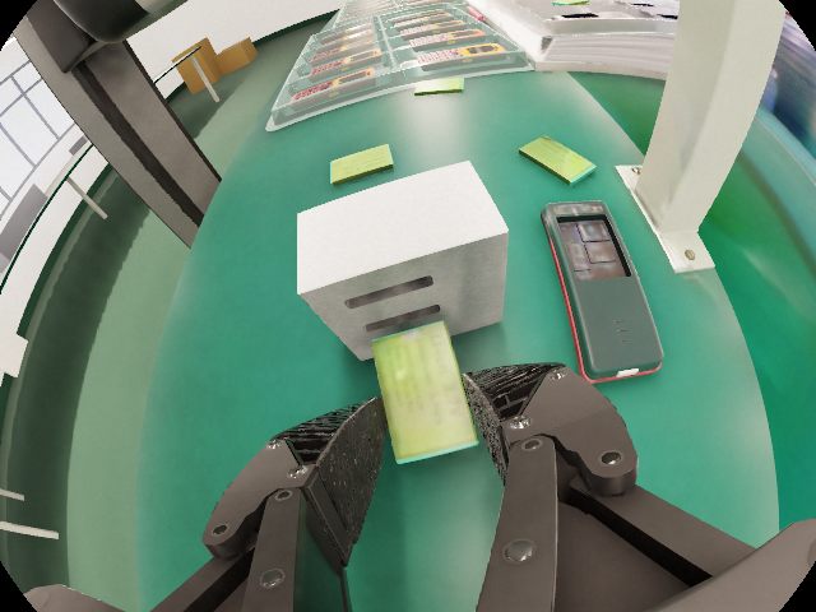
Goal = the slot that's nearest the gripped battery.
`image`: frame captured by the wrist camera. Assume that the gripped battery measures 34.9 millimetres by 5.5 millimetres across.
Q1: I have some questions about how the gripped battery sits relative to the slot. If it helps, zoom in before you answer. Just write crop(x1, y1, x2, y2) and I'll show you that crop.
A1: crop(310, 260, 550, 500)
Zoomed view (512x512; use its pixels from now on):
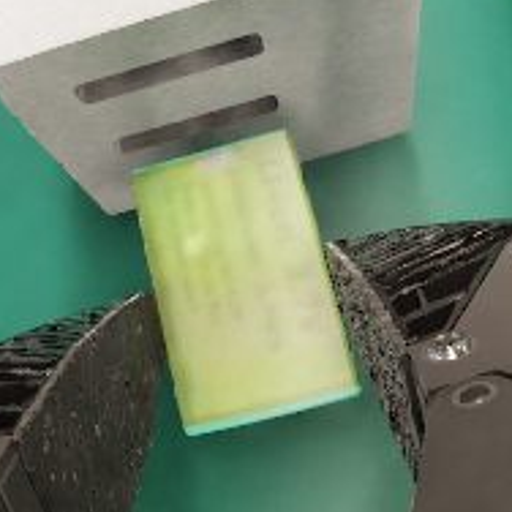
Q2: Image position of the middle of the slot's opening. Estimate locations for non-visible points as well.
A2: (195, 125)
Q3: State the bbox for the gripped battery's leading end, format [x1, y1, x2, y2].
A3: [128, 125, 290, 178]
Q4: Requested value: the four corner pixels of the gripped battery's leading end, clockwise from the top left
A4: (128, 170), (288, 125), (290, 134), (135, 178)
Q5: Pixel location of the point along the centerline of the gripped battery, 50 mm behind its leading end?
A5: (267, 386)
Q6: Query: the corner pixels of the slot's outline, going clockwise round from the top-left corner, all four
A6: (110, 140), (275, 93), (279, 109), (120, 155)
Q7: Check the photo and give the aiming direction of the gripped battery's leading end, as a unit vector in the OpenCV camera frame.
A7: [-0.22, -0.88, 0.43]
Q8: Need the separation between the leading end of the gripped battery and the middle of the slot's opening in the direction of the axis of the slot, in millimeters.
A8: 7.3 mm
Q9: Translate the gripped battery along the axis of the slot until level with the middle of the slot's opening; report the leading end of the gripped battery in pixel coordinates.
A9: (203, 123)
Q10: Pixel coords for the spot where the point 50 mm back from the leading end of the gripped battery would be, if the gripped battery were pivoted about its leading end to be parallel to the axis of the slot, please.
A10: (264, 385)
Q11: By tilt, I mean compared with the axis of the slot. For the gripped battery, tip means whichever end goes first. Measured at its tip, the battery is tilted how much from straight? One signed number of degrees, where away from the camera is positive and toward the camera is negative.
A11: -5°
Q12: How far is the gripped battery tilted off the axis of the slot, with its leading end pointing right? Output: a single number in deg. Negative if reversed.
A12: 0
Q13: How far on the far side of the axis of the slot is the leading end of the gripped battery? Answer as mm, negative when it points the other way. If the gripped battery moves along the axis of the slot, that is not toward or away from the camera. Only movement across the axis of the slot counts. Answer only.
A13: -0.2
